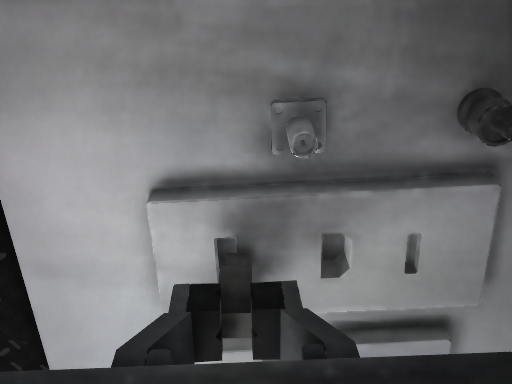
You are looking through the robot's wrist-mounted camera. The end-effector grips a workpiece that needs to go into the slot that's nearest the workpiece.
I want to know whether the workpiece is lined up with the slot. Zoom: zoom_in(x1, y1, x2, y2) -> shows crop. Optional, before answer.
zoom_in(160, 180, 320, 340)
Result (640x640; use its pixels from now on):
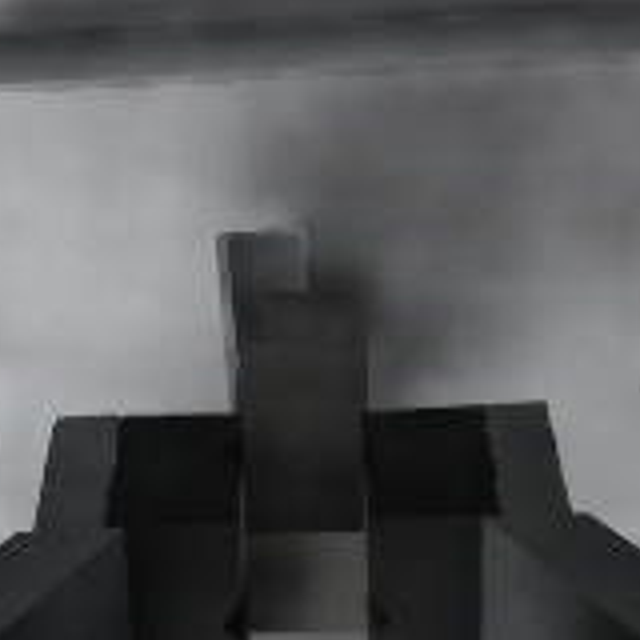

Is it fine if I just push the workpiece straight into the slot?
Not yet. Turn the workpiece 2° counterclockwise, as seen from its tail end. Shift the workpiece 3.6 mm left and 3.4 mm towards the camera. Then push it straight in.

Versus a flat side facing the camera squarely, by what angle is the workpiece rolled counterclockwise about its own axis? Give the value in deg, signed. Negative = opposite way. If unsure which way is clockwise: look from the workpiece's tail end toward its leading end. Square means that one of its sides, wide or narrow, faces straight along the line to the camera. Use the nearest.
1

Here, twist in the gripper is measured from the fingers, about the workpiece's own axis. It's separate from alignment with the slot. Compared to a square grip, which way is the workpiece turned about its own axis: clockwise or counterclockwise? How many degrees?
Clockwise, 1°

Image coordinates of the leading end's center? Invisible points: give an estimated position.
(308, 379)

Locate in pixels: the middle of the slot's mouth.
(267, 327)

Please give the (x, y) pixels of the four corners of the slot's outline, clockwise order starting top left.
(215, 232), (305, 228), (317, 418), (231, 422)

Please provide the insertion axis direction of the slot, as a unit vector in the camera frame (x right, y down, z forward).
[-0.03, -0.44, 0.90]

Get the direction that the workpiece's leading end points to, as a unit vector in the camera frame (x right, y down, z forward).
[-0.03, -0.46, 0.89]

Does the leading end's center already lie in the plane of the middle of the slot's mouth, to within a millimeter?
No

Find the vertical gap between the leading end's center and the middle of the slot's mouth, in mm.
2.8 mm

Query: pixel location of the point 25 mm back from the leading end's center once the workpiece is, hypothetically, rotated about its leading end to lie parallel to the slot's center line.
(307, 574)

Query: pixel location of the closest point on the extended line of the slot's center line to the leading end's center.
(266, 346)

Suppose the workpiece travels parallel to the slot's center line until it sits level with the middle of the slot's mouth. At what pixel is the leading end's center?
(308, 361)
